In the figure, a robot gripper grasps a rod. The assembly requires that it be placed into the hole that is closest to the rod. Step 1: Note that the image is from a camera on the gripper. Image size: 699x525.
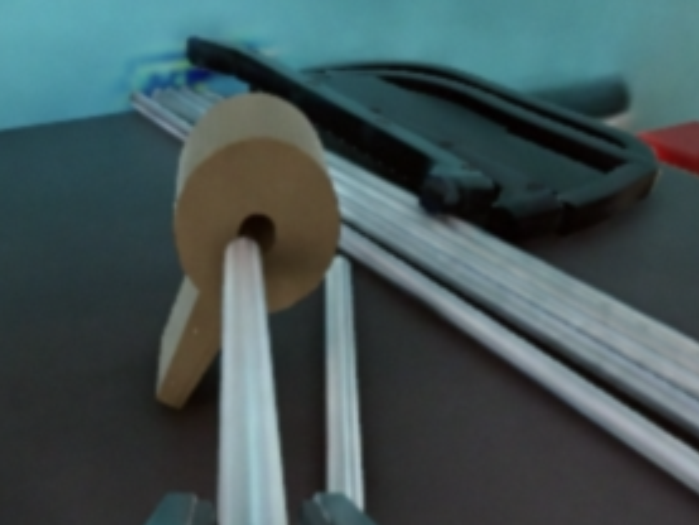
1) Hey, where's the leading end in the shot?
(242, 256)
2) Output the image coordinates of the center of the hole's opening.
(257, 234)
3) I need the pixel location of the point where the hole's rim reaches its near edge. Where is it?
(256, 213)
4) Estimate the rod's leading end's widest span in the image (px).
39
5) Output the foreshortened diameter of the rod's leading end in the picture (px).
36
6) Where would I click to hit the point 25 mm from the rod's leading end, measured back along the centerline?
(243, 284)
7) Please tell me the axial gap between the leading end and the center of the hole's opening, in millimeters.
3
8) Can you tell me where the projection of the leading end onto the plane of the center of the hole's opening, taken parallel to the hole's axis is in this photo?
(242, 251)
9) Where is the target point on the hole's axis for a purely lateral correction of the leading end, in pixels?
(257, 239)
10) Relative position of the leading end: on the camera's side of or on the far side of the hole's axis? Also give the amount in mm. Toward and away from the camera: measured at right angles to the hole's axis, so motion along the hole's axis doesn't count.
5 mm to the far side
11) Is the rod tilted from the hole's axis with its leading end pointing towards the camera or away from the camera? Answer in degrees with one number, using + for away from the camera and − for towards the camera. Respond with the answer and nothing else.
6.6
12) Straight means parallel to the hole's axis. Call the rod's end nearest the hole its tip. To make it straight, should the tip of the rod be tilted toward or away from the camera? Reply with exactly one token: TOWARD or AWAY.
TOWARD
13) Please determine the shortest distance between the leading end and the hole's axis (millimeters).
7
